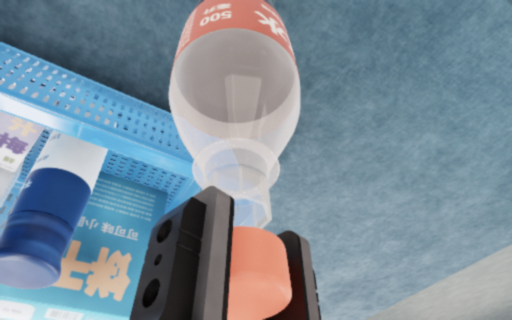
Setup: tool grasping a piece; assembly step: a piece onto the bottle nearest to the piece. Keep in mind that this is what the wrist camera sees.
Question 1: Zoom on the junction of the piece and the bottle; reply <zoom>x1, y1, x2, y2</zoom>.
<zoom>160, 150, 330, 320</zoom>
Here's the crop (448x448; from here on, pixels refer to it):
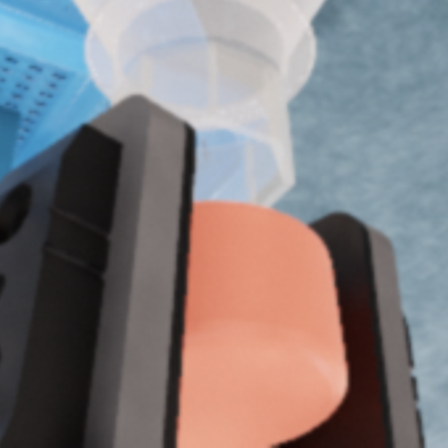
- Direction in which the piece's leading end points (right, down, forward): [-0.07, -0.69, 0.72]
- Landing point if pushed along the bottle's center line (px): (205, 186)
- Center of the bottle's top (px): (201, 178)

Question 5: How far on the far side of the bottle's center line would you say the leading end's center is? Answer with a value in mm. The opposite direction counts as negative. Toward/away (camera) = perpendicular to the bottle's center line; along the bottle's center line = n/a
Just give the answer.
1.6

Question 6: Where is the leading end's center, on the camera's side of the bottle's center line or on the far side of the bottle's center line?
Far side
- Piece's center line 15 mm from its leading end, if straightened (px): (209, 391)
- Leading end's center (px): (207, 267)
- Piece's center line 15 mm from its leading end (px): (211, 390)
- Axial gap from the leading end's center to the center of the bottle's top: 11.7 mm

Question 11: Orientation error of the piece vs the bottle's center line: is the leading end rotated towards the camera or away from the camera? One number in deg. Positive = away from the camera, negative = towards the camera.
1
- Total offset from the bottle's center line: 1.7 mm
